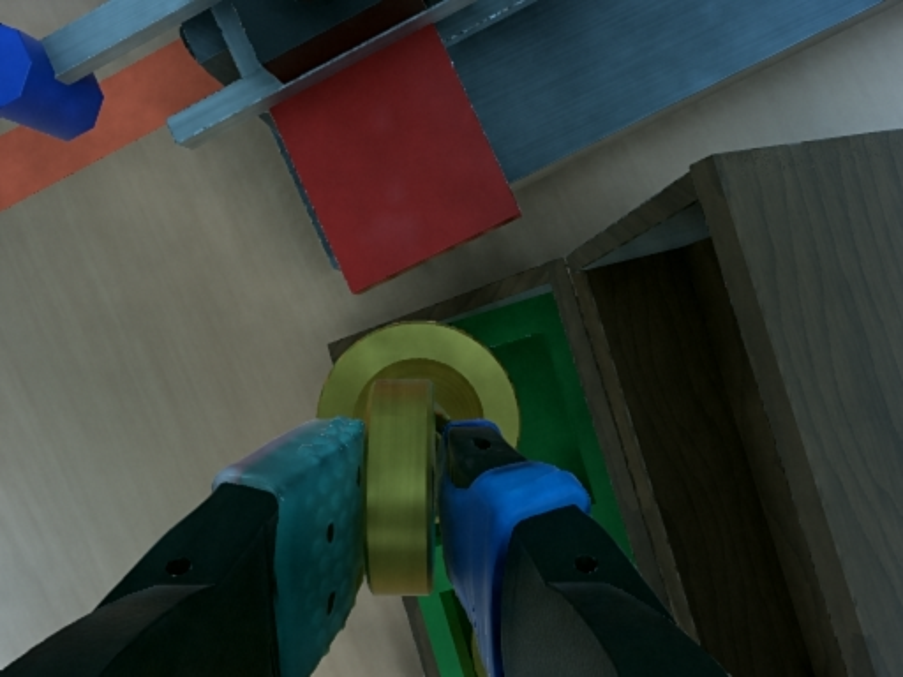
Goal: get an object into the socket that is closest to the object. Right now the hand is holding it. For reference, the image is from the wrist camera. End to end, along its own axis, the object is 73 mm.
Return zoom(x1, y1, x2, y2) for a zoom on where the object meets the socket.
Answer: zoom(190, 120, 730, 660)
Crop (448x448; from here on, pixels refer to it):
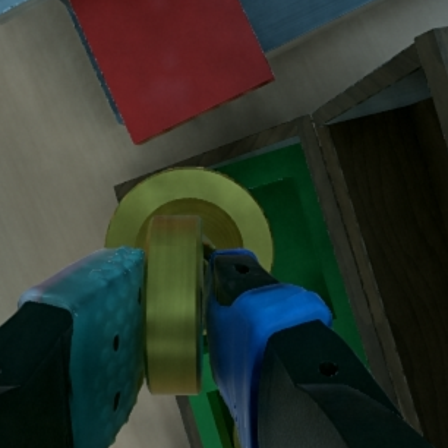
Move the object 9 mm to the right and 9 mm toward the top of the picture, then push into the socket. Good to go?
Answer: No. That move goes the wrong way. Tilt the object's tail end 9 degrees to the left and 3 degrees toward the top of the picture, pivoting on its leading end. Move the object 9 mm to the right and 9 mm toward the bottom of the picture. Then guide it straight in.
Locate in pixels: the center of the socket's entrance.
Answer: (243, 266)
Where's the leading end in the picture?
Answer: (190, 248)
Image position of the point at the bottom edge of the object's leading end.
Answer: (190, 329)
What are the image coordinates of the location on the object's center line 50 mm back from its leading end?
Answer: (179, 291)
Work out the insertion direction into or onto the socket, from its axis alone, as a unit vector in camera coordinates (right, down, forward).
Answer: [0.15, -0.01, 0.99]
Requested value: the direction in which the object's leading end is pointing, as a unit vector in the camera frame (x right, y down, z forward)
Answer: [0.00, -0.05, 1.00]
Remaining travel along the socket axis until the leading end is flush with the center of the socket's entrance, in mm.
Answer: Hard to tell when looking along the axis: about 17 to 39 mm. A look from the side would settle it.
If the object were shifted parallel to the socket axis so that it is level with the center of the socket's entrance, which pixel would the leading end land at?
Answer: (213, 235)
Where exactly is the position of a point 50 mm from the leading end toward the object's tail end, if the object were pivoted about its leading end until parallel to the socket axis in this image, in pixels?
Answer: (135, 278)
